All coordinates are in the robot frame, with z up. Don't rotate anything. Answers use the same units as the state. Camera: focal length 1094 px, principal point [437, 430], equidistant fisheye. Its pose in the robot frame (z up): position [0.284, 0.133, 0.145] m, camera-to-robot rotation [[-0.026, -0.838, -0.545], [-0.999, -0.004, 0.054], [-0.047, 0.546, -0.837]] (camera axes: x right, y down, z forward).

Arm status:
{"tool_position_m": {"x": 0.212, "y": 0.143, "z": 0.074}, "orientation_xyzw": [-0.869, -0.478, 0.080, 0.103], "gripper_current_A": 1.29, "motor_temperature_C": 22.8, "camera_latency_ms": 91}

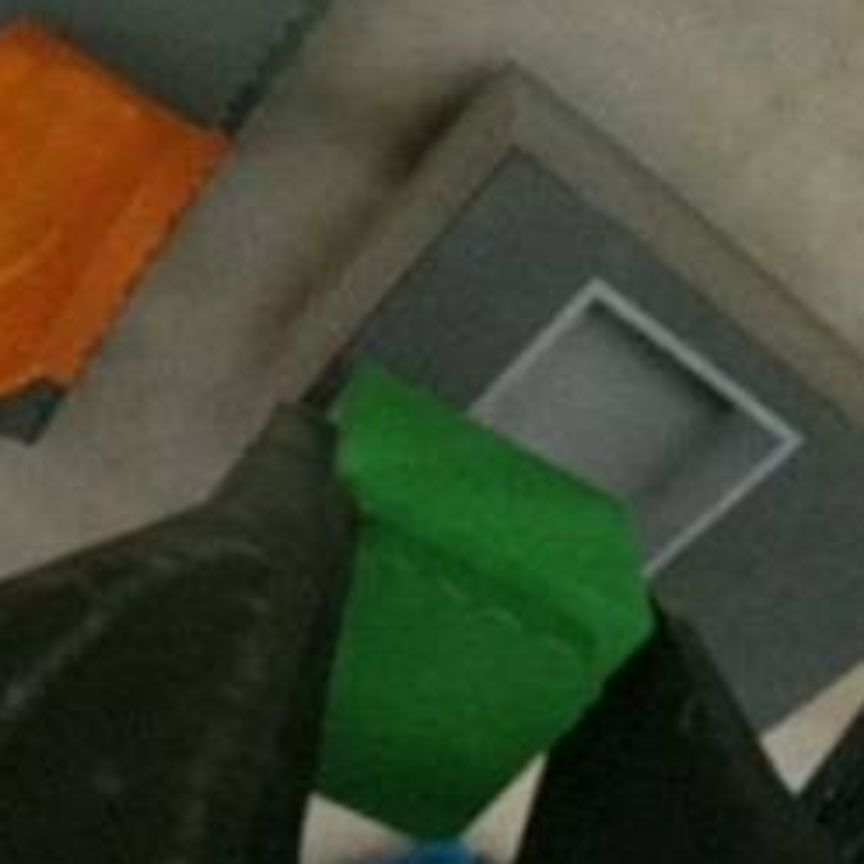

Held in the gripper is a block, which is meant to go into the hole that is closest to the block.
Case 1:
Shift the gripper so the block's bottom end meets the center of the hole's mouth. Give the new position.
{"x": 0.207, "y": 0.122, "z": 0.052}
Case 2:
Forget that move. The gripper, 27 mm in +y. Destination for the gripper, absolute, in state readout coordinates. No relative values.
{"x": 0.212, "y": 0.170, "z": 0.074}
